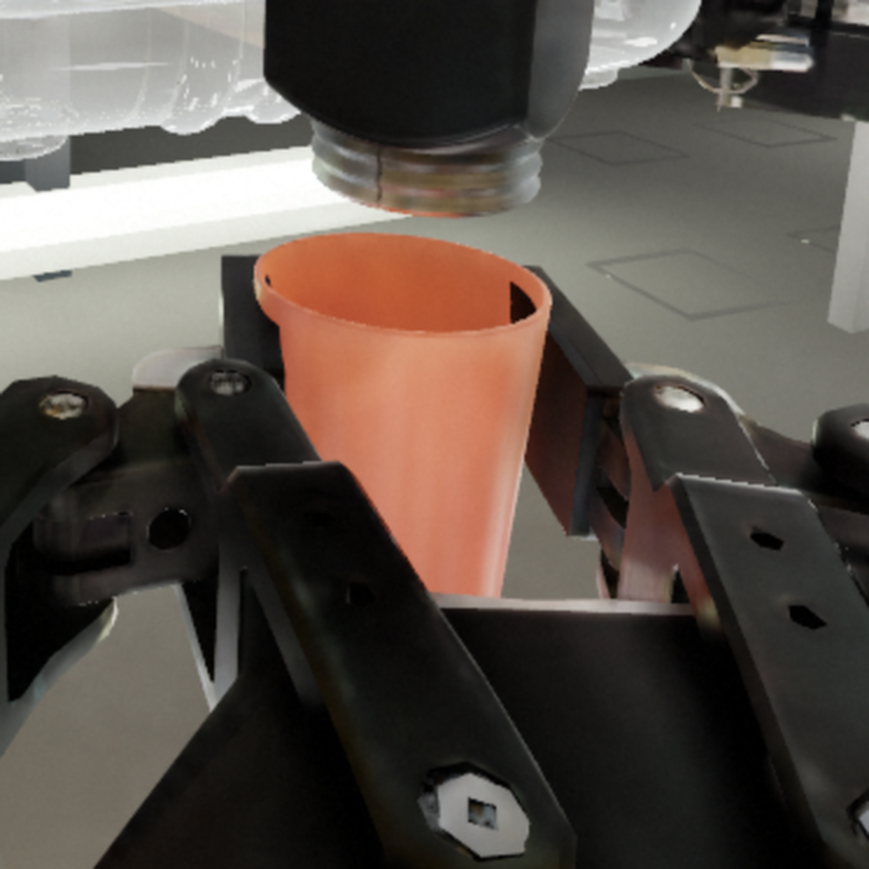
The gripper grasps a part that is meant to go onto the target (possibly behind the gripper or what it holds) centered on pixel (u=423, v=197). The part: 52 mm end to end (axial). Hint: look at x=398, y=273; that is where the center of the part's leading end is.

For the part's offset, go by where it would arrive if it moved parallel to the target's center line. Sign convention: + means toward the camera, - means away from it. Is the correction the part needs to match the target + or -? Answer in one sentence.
The correction is -.

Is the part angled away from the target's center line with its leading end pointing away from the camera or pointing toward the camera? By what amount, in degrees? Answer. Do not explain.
Away, 4°

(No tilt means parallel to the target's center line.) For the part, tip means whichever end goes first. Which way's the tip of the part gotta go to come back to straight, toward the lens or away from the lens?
Toward

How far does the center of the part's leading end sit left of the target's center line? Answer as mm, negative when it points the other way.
3

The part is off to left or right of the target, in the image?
Left

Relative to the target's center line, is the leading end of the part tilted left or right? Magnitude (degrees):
Left, 1°

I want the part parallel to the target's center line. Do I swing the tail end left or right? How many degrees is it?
Left, 1°

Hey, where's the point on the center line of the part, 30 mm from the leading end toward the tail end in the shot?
x=390, y=472

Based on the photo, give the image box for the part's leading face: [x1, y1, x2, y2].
[254, 230, 551, 330]

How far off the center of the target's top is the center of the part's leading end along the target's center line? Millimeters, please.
11 mm

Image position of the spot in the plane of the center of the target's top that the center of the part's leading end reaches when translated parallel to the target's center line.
x=402, y=201
